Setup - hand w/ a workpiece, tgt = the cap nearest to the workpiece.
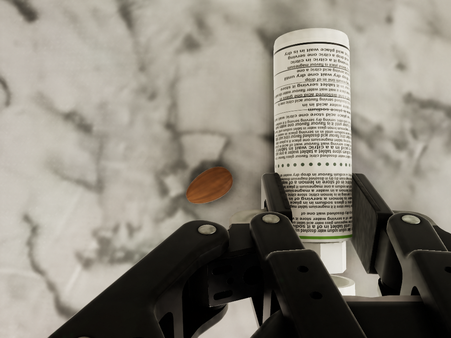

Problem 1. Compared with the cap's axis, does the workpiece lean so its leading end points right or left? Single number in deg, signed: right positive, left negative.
0
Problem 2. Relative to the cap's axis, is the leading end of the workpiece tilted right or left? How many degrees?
0°
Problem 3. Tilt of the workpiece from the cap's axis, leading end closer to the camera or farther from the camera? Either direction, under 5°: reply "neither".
neither
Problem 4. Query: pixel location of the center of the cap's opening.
(315, 280)
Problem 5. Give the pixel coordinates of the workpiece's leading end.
(314, 269)
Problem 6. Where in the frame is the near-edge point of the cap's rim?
(315, 287)
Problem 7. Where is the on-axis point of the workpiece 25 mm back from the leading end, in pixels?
(313, 202)
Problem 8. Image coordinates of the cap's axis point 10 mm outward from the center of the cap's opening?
(315, 253)
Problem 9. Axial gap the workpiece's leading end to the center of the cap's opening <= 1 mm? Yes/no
No
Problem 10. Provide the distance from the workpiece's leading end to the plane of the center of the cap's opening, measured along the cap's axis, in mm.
4.3
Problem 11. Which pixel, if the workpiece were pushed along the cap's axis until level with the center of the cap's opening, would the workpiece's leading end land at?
(314, 280)
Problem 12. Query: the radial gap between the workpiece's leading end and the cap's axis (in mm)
0.5
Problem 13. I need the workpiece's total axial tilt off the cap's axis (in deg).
1
